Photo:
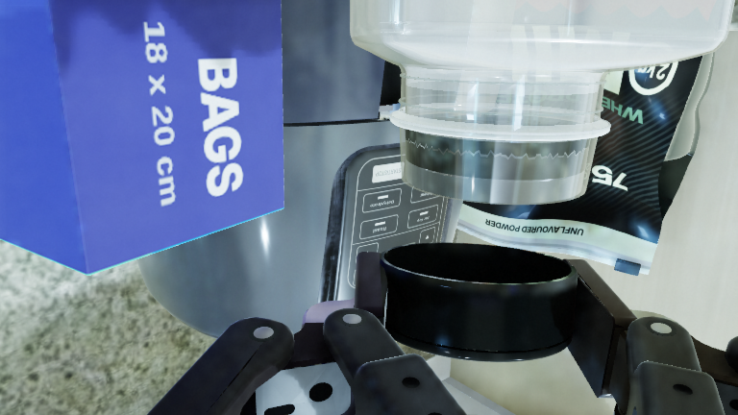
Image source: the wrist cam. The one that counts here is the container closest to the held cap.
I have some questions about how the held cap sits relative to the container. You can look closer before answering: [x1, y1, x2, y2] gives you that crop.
[340, 40, 710, 410]
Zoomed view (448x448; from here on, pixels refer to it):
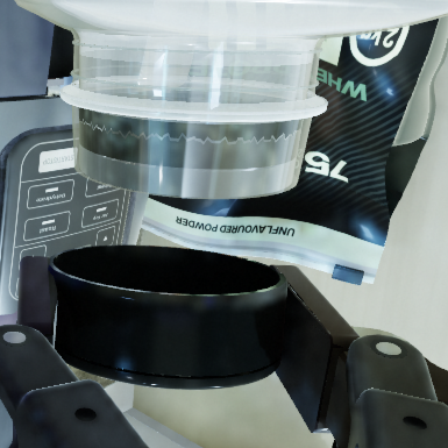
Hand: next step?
Swing the held cap's rear end 9° away from the viewer, pivoting on its leading end. Move the held cap 2.6 mm to the right. Then push it straight on.
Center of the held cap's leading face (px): [163, 266]
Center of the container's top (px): [182, 169]
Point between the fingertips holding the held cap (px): [154, 292]
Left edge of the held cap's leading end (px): [47, 257]
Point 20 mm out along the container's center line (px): [175, 254]
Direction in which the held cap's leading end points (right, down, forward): [0.04, -0.99, -0.12]
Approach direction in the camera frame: [0.02, -0.96, -0.28]
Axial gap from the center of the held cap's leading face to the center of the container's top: 23.1 mm
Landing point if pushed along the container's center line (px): [170, 169]
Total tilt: 9°
